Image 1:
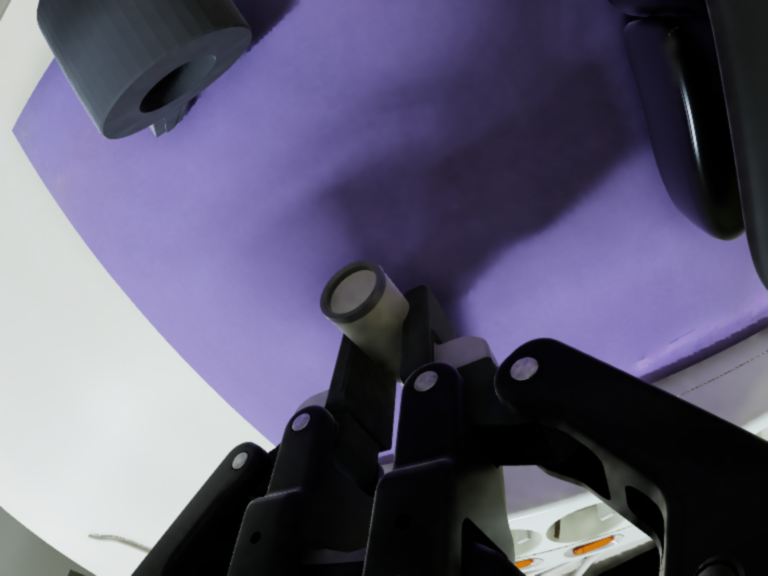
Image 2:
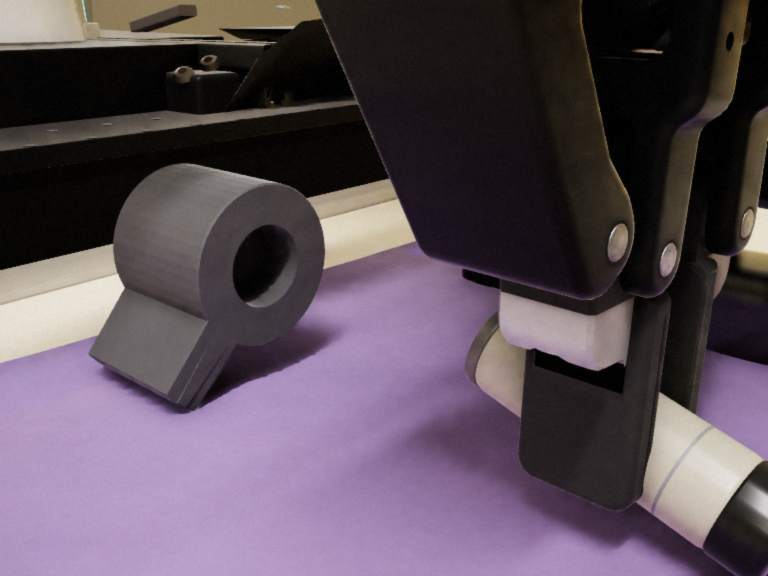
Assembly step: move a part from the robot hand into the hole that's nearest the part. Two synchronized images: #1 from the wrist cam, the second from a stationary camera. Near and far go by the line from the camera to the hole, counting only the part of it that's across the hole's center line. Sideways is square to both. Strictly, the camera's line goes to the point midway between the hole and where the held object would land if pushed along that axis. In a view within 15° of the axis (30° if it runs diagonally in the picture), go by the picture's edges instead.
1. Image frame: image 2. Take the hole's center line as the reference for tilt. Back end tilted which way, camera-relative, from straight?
Away from the camera.
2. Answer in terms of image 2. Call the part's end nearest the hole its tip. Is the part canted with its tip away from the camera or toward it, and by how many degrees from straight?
Tip toward the camera, 6.0°
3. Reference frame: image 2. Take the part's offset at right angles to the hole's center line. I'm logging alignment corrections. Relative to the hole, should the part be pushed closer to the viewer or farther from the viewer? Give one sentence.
It should be pushed closer to the viewer.
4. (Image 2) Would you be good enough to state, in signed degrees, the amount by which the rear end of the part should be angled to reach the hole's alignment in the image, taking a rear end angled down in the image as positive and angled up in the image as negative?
-15.2°
